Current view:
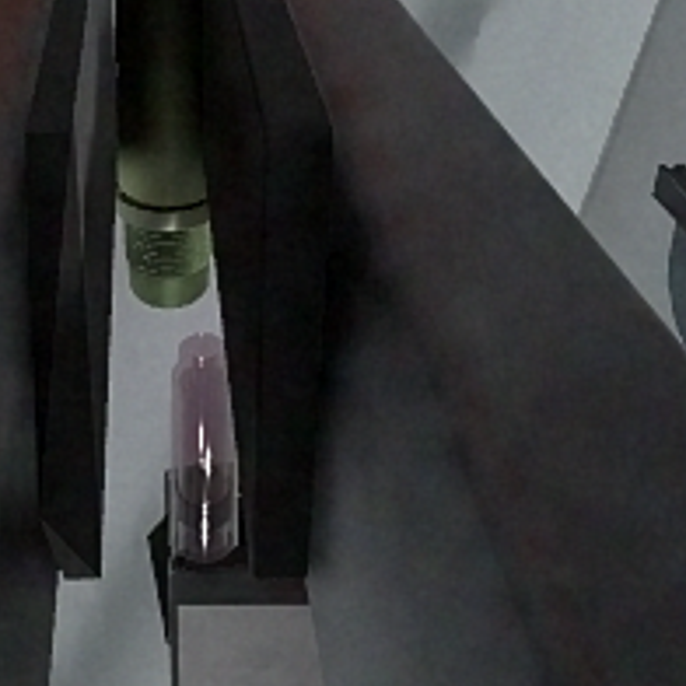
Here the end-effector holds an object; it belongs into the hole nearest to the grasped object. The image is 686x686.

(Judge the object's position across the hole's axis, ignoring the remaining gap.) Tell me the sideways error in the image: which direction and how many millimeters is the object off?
Right, 4 mm
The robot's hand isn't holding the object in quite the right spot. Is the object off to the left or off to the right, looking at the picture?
It's off to the right.
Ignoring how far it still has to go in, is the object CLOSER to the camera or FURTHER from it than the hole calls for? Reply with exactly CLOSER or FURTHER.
CLOSER
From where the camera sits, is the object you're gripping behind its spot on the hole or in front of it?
In front
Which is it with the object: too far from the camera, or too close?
Too close to the camera, 2 mm.
